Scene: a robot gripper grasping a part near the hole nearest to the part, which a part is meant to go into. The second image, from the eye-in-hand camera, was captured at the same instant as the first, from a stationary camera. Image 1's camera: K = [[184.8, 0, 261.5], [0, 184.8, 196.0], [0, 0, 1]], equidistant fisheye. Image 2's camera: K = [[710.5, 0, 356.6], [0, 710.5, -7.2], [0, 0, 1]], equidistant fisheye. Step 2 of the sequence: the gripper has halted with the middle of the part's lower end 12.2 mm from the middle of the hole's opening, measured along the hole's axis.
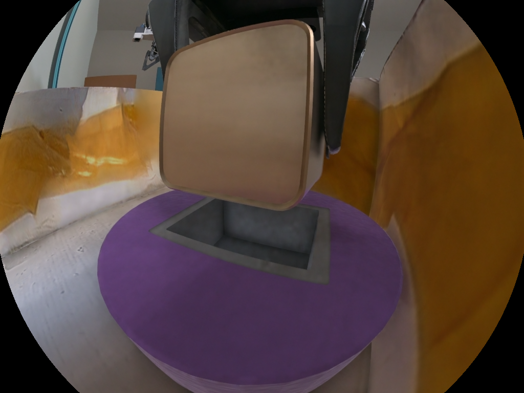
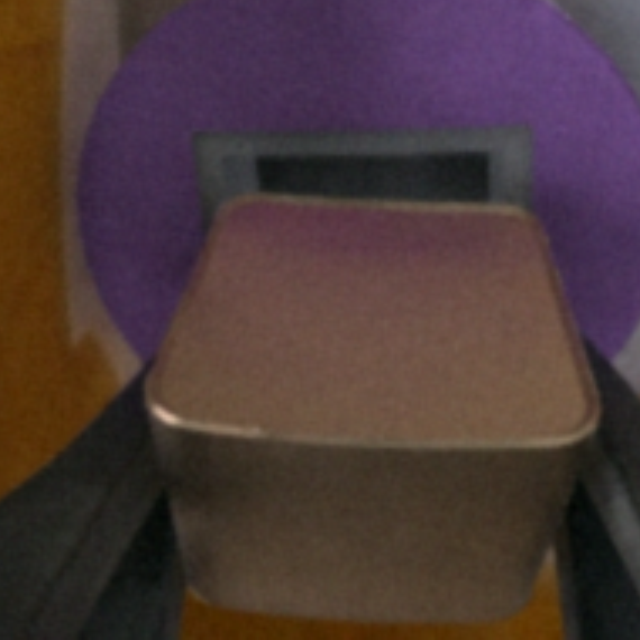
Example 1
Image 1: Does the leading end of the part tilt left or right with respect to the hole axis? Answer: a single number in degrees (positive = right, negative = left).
0
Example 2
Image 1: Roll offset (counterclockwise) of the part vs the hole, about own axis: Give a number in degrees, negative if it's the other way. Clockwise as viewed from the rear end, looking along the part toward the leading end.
-5
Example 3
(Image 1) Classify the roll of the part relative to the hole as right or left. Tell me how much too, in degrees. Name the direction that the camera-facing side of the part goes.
left, 5°
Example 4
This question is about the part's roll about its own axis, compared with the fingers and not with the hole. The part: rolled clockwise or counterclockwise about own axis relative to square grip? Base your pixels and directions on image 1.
clockwise
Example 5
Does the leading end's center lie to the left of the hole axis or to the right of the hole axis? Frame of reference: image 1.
left
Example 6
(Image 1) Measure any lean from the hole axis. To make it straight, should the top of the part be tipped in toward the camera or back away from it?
It should be tipped 4 degrees in toward the camera.
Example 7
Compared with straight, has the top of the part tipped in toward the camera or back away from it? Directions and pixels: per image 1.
It has tipped 4 degrees back away from the camera.
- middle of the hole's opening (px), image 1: [251, 219]
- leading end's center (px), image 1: [247, 186]
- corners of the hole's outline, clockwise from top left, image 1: [164, 229], [223, 193], [319, 210], [312, 270]
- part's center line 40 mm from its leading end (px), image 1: [254, 73]
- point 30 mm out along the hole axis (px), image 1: [256, 135]
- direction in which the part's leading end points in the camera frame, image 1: [-0.06, 0.96, 0.26]
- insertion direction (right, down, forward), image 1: [-0.06, 0.94, 0.33]
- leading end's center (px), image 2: [375, 303]
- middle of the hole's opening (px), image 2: [366, 261]
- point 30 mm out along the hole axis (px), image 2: [352, 372]
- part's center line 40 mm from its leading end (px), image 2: [365, 507]
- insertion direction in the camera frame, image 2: [0.07, -0.18, 0.98]
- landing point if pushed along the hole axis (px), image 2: [379, 263]
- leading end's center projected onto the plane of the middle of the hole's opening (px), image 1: [246, 217]
